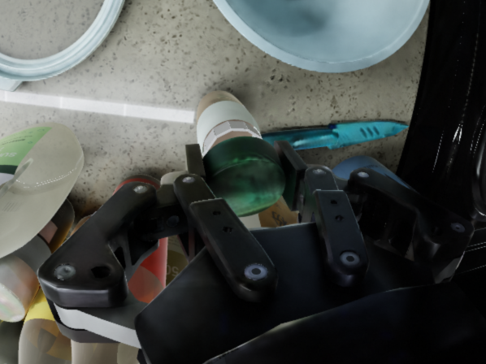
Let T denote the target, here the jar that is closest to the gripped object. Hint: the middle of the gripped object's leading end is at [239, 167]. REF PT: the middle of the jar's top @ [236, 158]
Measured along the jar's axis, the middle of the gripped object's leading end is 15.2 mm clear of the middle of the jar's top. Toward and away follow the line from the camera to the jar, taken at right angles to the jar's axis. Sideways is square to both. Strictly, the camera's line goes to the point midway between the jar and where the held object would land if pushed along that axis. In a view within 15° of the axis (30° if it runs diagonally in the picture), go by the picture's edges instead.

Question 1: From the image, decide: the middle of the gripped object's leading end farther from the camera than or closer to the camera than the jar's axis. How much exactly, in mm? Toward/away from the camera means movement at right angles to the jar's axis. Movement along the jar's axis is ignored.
2.0 mm closer
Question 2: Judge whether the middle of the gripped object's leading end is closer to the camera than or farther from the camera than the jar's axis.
closer
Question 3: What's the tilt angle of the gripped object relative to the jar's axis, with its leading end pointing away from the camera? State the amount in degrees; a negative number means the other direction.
-19
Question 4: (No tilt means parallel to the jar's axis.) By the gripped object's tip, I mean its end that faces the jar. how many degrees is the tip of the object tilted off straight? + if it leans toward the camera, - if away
+19°
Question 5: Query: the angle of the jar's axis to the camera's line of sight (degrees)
25
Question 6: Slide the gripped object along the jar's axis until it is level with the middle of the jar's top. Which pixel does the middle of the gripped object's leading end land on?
[234, 155]
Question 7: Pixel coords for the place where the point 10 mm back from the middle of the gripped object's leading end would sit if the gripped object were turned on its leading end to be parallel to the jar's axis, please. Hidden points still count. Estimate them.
[242, 176]
